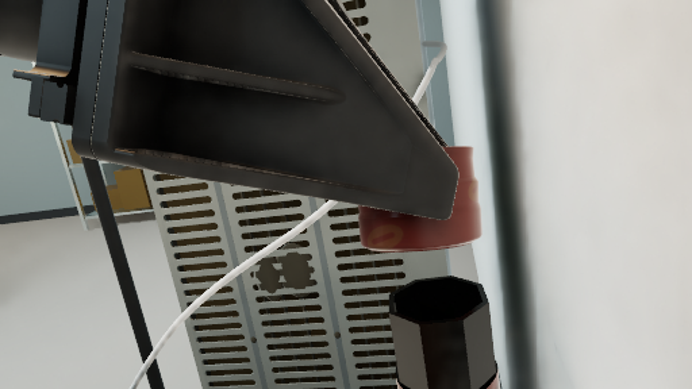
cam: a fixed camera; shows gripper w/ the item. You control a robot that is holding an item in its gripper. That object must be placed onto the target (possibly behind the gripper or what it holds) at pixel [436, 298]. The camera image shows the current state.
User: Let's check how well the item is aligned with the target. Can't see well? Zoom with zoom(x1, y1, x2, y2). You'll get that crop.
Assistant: zoom(320, 140, 550, 370)
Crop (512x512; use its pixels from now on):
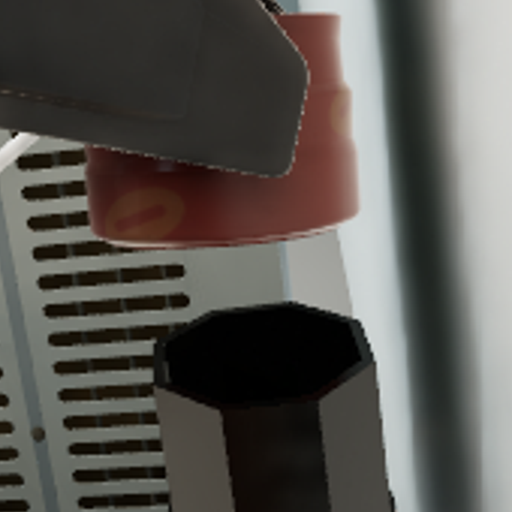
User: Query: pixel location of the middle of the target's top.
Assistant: (258, 351)
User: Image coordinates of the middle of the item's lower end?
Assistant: (224, 233)
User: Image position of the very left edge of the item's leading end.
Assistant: (92, 242)
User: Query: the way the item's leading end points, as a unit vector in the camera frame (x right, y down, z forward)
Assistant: [0.09, 1.00, 0.00]
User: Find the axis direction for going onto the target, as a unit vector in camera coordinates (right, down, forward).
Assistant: [0.16, 0.95, 0.26]
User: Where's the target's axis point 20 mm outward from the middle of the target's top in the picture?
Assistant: (238, 191)
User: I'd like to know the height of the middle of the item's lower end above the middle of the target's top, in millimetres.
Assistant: 13
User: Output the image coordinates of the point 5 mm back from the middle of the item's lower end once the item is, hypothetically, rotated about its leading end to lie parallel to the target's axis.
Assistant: (219, 193)
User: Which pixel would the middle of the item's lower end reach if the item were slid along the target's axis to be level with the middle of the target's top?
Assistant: (237, 331)
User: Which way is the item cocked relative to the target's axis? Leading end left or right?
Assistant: left
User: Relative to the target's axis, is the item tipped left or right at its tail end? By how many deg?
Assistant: 2.6 degrees right
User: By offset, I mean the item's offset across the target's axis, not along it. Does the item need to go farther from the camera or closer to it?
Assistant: Closer to the camera, by 6 mm.
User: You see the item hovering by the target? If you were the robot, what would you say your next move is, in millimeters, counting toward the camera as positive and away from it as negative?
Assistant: +6 mm
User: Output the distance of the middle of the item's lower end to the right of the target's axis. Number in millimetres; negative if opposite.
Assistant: -2
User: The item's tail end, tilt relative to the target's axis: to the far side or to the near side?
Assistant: far side
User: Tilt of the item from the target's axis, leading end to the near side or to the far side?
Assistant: near side
